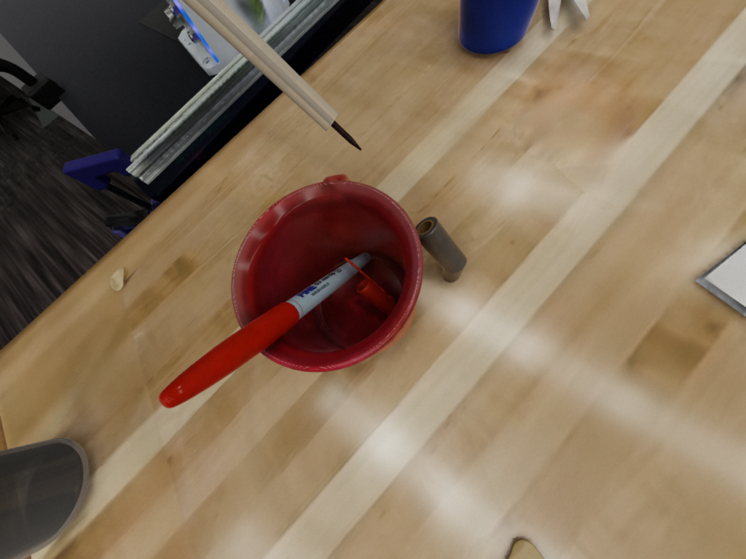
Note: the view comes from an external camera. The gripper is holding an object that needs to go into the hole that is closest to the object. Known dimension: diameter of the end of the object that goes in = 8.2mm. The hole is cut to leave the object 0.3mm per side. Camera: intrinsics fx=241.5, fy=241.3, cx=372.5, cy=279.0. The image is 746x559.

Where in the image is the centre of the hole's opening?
[424, 227]
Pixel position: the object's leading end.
[361, 149]
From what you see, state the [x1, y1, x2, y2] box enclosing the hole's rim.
[418, 221, 431, 233]
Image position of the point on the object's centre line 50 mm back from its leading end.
[249, 44]
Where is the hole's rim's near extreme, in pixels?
[427, 230]
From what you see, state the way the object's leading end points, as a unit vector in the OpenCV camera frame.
[0.73, 0.43, 0.53]
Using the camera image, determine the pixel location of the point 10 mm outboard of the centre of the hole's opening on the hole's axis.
[415, 215]
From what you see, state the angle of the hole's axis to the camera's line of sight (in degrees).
56.5 degrees
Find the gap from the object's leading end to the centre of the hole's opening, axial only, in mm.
55.3 mm
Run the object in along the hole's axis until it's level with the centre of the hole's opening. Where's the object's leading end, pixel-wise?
[426, 228]
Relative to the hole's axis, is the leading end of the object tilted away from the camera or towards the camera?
away
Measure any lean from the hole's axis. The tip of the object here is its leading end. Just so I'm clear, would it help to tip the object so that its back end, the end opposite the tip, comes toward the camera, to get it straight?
No
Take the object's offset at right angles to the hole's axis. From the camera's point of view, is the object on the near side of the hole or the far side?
The near side.
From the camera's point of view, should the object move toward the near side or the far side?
Toward the far side.
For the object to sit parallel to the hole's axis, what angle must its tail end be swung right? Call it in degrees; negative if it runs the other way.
6.9
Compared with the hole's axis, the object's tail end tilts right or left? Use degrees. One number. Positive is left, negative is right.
6.9
